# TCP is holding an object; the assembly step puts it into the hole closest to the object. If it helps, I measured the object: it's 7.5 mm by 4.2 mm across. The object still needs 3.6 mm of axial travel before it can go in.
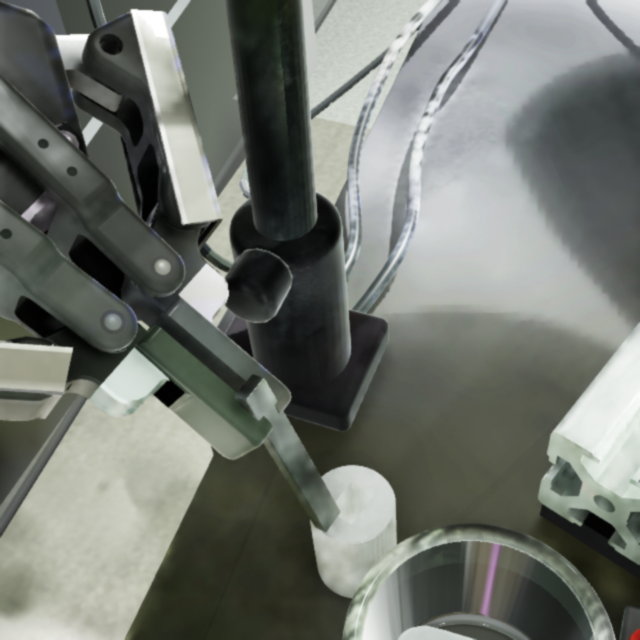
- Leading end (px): [328, 520]
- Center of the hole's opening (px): [351, 502]
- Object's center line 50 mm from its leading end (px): [261, 406]
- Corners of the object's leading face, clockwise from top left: [330, 506], [341, 511], [326, 533], [314, 528]
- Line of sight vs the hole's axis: 29 degrees
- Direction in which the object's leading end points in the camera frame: [0.33, 0.68, 0.66]
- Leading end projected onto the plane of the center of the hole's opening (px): [329, 526]
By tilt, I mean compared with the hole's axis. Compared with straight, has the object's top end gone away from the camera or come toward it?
Away
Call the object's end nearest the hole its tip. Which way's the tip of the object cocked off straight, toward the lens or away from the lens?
Toward
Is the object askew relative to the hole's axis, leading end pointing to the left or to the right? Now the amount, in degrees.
Right, 15 degrees
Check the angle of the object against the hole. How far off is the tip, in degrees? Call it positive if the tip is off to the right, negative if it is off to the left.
+15°
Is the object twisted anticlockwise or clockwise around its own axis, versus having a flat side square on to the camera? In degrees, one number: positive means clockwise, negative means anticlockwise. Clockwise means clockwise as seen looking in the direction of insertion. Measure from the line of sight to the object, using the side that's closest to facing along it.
-28
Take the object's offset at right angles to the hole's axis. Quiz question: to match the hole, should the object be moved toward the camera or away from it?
Away from it
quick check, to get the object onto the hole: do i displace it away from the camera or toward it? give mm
away from the camera, 6.5 mm
